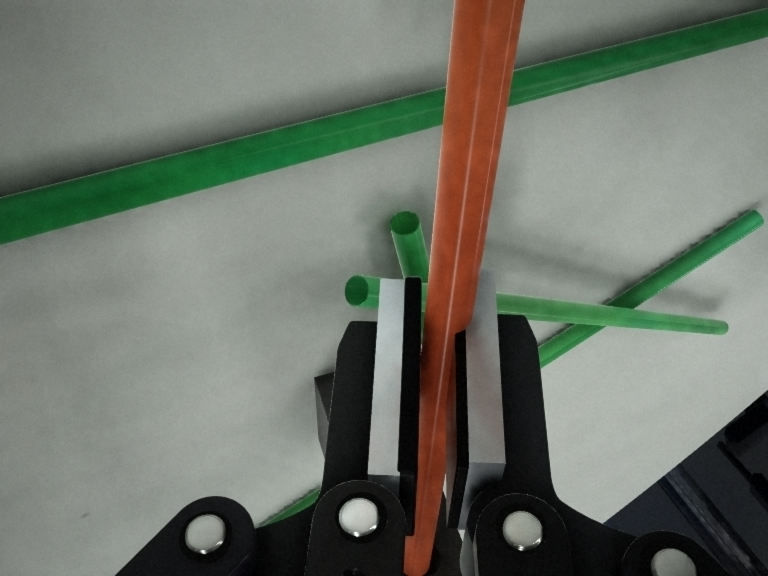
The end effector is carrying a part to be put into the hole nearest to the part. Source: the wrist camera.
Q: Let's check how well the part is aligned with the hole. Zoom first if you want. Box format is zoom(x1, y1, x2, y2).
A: zoom(370, 476, 470, 576)
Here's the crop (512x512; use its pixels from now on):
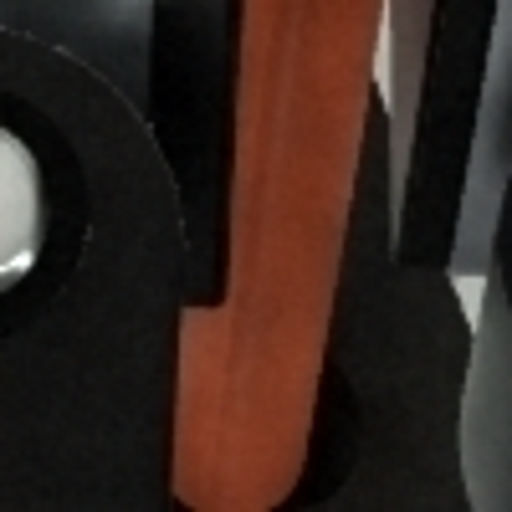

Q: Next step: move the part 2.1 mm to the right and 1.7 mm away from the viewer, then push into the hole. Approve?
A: Not yet. Tilt the part's back end 2° to the right and 6° toward the viewer, pivoting on its leading end. Then make that move, and push it straight in.
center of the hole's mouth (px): (278, 425)
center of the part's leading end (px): (229, 443)
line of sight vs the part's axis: 22°
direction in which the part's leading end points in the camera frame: [-0.02, 0.65, 0.76]

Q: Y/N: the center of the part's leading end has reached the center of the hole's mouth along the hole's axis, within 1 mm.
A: yes
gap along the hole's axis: 0.8 mm
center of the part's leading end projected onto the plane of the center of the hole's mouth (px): (228, 447)
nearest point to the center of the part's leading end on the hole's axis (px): (279, 421)
